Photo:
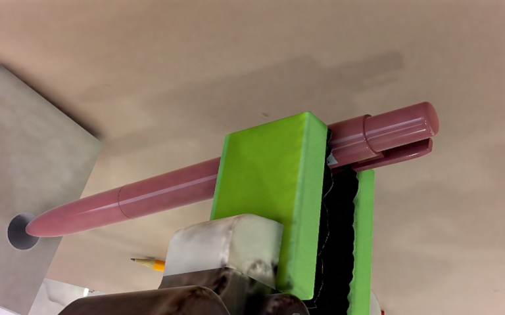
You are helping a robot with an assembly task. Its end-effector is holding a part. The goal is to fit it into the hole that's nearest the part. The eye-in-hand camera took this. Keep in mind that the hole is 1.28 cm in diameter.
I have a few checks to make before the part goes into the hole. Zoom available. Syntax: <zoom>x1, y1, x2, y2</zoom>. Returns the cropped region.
<zoom>0, 170, 130, 300</zoom>
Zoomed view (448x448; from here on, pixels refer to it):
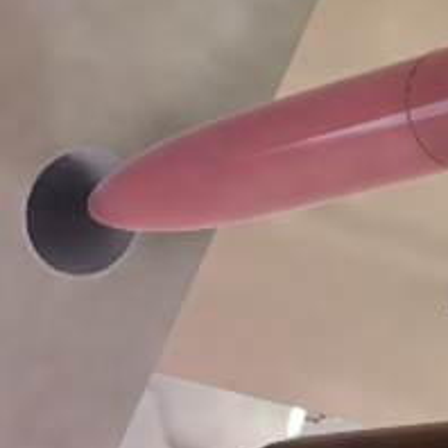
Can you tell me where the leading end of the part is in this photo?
[102, 206]
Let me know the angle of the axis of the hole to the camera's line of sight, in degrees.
32
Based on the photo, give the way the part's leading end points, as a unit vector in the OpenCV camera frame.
[-0.78, 0.23, 0.59]
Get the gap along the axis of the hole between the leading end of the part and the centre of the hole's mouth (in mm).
5.8
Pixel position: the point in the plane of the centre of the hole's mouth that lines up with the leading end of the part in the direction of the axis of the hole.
[68, 206]
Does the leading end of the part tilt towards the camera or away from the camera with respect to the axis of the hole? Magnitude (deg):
3 degrees away
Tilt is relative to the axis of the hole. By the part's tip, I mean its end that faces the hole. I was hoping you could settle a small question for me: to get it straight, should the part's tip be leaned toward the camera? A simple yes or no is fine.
Yes
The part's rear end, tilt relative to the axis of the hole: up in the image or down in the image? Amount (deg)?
8 degrees up
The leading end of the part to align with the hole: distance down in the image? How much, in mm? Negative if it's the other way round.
0.6
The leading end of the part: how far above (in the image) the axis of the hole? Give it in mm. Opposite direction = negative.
0.6
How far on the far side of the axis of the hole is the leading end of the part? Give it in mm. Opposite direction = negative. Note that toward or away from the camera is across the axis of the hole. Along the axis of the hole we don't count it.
-1.7
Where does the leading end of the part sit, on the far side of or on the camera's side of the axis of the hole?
camera's side
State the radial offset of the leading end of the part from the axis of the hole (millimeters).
1.8
